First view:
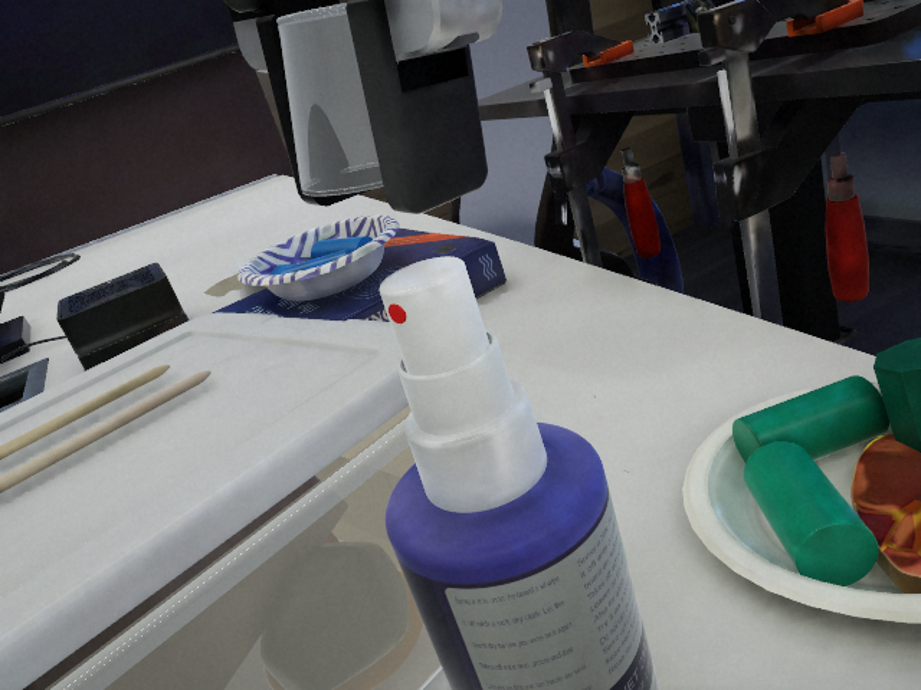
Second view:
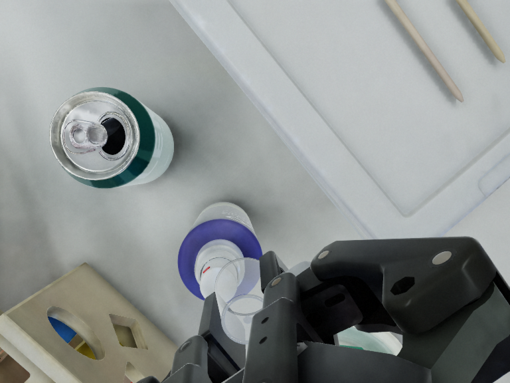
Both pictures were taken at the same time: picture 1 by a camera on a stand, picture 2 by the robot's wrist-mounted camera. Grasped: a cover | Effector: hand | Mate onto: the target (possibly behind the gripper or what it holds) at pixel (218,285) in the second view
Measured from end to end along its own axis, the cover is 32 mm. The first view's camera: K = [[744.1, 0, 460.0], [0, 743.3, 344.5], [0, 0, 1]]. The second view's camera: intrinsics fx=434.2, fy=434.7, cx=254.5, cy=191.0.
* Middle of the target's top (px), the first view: (420, 273)
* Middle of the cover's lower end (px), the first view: (365, 178)
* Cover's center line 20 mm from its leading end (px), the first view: (341, 74)
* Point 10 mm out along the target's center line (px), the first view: (404, 225)
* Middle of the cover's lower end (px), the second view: (245, 286)
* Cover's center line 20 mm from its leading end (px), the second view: (246, 306)
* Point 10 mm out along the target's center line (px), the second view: (217, 292)
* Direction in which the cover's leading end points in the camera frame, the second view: [-0.05, -0.16, 0.99]
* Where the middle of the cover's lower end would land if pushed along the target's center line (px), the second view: (243, 275)
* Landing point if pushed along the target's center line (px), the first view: (395, 264)

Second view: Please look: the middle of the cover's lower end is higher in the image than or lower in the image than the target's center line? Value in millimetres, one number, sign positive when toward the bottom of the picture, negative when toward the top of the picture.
-4.6

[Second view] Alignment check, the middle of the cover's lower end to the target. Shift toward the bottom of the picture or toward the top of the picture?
Down

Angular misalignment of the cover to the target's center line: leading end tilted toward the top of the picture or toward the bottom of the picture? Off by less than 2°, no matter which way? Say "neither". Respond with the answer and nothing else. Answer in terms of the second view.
Up

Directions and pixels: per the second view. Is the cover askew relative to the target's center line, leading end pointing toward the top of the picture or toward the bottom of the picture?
Up

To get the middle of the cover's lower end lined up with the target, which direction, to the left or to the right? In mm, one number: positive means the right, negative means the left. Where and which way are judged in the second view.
-11.9

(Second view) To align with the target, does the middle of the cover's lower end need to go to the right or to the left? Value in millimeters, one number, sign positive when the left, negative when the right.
11.9
